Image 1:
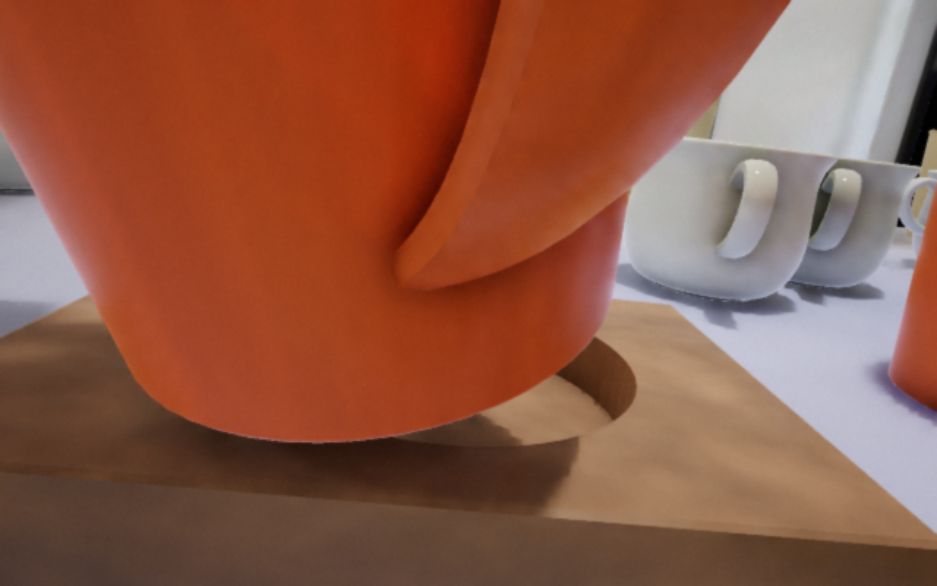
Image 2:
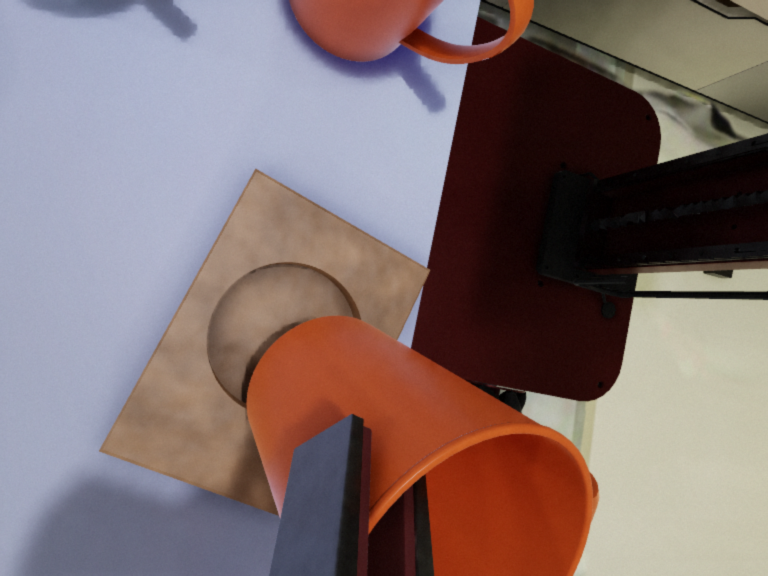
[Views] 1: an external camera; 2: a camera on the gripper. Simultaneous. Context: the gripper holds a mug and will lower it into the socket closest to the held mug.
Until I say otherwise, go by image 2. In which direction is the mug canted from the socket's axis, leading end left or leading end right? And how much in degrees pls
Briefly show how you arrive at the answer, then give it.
Leading end at [326, 390]
50 mm back along its center line: [377, 453]
If it were straight, that would be at [360, 418]
The difference has a component of 20.0 px right
At about 2.81 px/mm, that's 20.0 / 2.81 = 7.1 mm
Its tail end leans asin(7.1 / 50) = 8° that way, so its leading end points left
Answer: left, 8°

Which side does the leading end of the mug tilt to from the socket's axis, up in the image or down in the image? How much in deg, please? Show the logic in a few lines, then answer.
Leading end at [326, 390]
50 mm back along its center line: [377, 453]
If it were straight, that would be at [360, 418]
The difference has a component of 39.3 px down in the image
At about 2.94 px/mm, that's 39.3 / 2.94 = 13.4 mm
Its tail end leans asin(13.4 / 50) = 16° that way, so its leading end points up in the image
Answer: up, 16°

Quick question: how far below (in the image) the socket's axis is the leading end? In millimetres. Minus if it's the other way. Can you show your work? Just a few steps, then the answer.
Leading end at [326, 390], socket at [289, 339]
Gap along the axis ≈ 18.1 mm
Pushed straight in, it lands at [317, 382]
Its miss has a component of 44.3 px down in the image
Scale that way ≈ 2.17 px/mm
Offset = 44.3 / 2.17 = 20.4 mm
Answer: 20.4

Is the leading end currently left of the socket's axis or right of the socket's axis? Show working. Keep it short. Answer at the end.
Leading end at [326, 390], socket at [289, 339]
Gap along the axis ≈ 18.1 mm
Pushed straight in, it lands at [317, 382]
Its miss has a component of 28.1 px right
Scale that way ≈ 2.16 px/mm
Offset = 28.1 / 2.16 = 13.0 mm
Answer: right
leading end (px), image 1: [377, 277]
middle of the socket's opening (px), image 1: [447, 347]
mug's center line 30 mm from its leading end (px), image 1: [345, 64]
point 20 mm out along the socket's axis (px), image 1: [459, 245]
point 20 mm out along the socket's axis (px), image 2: [296, 344]
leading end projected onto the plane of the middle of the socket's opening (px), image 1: [369, 388]
